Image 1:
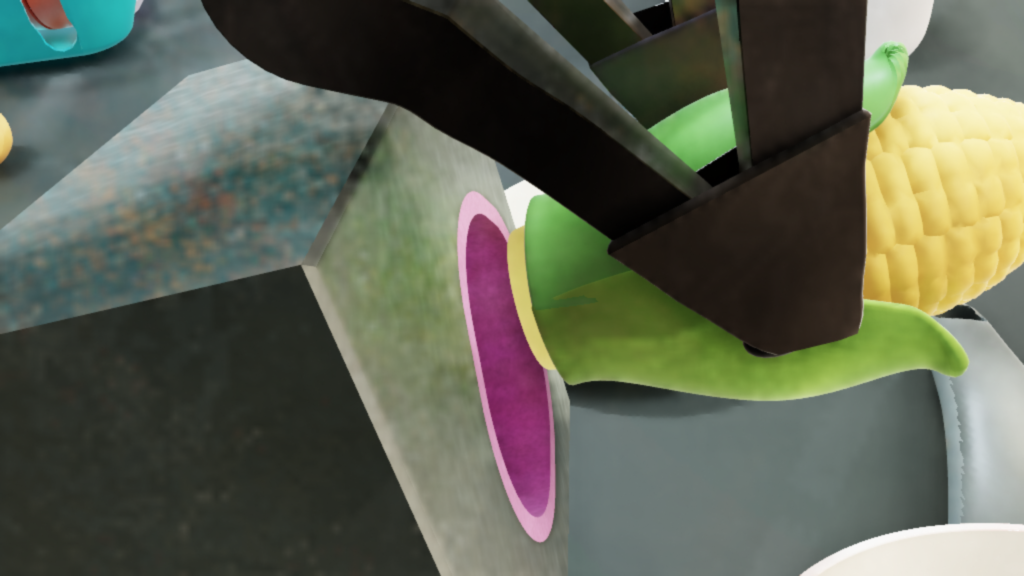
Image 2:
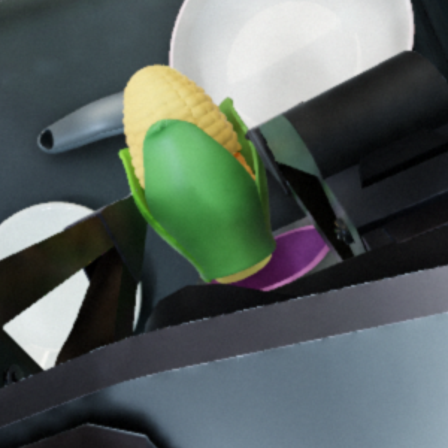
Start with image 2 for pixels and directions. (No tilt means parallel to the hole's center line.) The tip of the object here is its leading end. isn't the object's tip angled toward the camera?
no

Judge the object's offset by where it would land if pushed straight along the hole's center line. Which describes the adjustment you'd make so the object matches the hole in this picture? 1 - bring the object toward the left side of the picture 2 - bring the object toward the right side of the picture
2

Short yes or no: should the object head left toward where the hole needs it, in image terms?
No

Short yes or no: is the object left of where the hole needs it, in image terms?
Yes

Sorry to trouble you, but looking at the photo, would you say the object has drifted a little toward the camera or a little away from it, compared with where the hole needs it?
toward

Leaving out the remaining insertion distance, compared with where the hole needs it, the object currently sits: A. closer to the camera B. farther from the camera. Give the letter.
A
